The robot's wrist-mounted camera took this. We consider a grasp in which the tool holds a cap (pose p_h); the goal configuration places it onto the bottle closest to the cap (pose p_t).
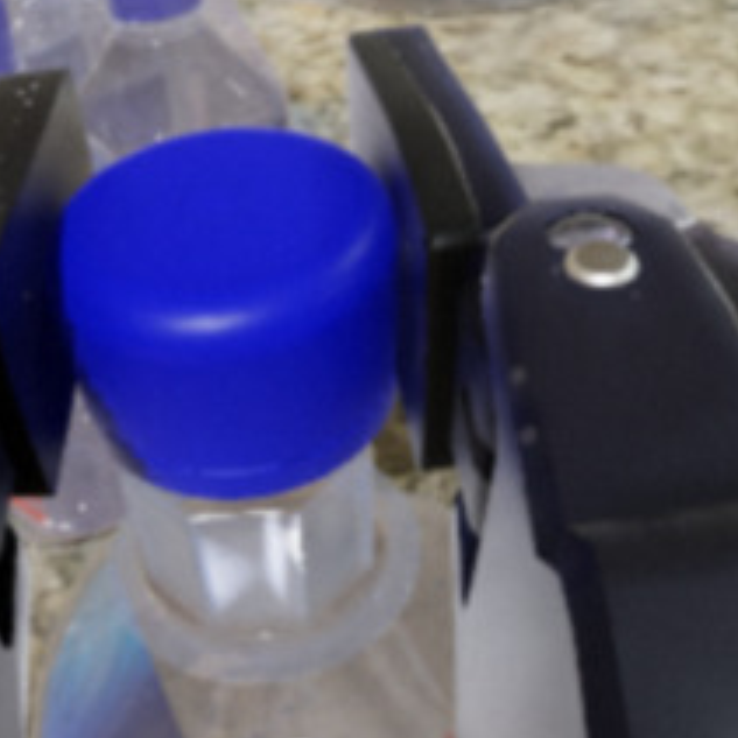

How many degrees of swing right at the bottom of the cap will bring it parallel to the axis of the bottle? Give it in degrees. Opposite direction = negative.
-1
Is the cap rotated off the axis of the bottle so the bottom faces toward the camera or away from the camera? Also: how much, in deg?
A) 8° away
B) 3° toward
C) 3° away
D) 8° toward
C
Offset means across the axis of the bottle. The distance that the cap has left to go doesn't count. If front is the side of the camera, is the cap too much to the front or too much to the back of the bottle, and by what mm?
Too much to the back, 4.9 mm.
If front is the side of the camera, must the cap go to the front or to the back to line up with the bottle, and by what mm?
To the front, 4.9 mm.
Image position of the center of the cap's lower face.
[243, 376]
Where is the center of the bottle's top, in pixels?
[245, 434]
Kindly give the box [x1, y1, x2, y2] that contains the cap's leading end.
[88, 277, 401, 502]
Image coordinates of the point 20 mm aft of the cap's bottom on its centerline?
[214, 207]
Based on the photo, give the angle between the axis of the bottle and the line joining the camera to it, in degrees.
43°
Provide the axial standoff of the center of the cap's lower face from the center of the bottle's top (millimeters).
2.8 mm
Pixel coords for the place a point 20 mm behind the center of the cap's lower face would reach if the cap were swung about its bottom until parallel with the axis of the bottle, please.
[217, 199]
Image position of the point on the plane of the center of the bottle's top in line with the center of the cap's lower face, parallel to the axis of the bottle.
[245, 397]
